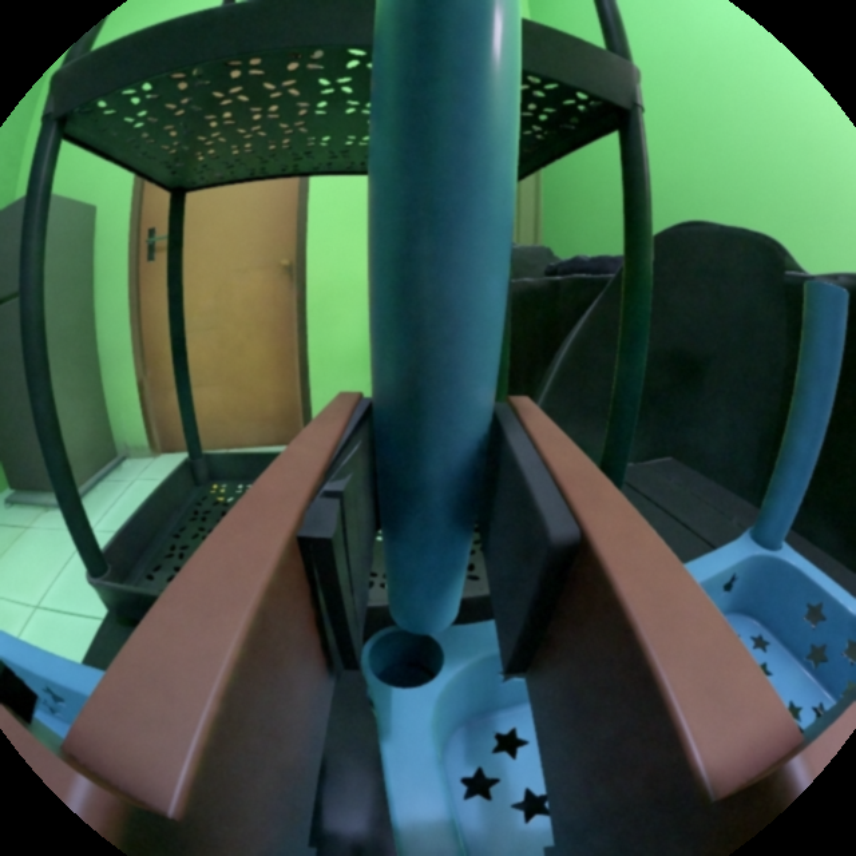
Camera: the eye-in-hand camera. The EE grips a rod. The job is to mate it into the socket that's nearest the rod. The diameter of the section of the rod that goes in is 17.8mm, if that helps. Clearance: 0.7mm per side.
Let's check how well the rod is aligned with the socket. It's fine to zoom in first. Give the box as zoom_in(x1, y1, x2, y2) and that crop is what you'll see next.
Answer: zoom_in(160, 360, 580, 780)
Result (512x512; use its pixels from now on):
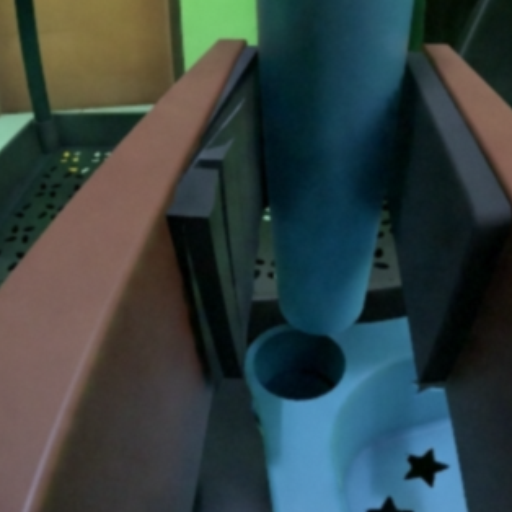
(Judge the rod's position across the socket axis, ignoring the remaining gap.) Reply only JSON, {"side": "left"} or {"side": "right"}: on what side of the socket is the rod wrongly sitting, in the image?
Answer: {"side": "right"}
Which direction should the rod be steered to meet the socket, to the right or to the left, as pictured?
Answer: It should be steered to the left.
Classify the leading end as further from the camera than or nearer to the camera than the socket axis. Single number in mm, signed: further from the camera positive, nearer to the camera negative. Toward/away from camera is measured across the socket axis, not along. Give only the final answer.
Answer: +8.4
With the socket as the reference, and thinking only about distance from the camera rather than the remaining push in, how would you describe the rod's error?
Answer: Further from the camera than the target
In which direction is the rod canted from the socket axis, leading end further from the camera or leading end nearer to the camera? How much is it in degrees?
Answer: Further, 8°
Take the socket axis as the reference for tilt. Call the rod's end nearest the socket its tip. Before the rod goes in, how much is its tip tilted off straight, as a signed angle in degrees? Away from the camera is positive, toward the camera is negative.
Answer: +8°
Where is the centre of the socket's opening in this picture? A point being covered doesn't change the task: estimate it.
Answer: (299, 362)
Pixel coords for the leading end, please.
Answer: (320, 302)
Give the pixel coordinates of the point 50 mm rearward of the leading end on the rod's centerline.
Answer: (330, 93)
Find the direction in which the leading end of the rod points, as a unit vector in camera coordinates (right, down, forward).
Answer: [-0.03, 0.88, 0.46]
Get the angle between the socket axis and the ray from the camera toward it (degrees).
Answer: 34°
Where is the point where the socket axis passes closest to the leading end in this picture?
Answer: (297, 332)
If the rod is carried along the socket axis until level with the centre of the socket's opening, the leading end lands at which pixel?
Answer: (320, 332)
